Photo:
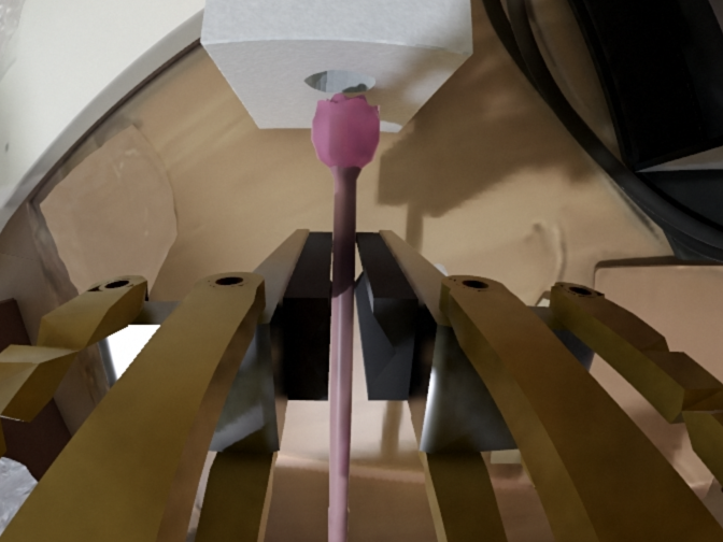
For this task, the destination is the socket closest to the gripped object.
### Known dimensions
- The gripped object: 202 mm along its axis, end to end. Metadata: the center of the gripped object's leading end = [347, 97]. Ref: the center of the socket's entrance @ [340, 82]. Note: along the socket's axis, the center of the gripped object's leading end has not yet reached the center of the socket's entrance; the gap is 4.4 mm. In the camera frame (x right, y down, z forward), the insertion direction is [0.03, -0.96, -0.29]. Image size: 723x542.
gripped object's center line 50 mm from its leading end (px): [343, 256]
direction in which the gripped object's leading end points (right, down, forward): [0.02, -0.93, -0.38]
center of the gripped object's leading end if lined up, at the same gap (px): [340, 95]
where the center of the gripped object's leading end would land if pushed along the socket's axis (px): [347, 84]
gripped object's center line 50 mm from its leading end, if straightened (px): [342, 258]
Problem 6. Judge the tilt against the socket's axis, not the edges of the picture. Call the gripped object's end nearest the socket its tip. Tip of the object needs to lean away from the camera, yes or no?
Yes
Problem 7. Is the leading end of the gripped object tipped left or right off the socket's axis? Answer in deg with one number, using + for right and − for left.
-0.7
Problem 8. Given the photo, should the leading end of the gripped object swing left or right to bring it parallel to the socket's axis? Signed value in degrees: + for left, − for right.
-0.7
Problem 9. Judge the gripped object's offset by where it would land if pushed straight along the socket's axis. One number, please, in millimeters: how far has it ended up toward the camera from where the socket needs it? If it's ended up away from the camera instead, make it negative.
-1.6 mm
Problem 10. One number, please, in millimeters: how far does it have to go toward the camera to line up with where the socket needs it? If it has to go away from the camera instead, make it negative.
+1.6 mm
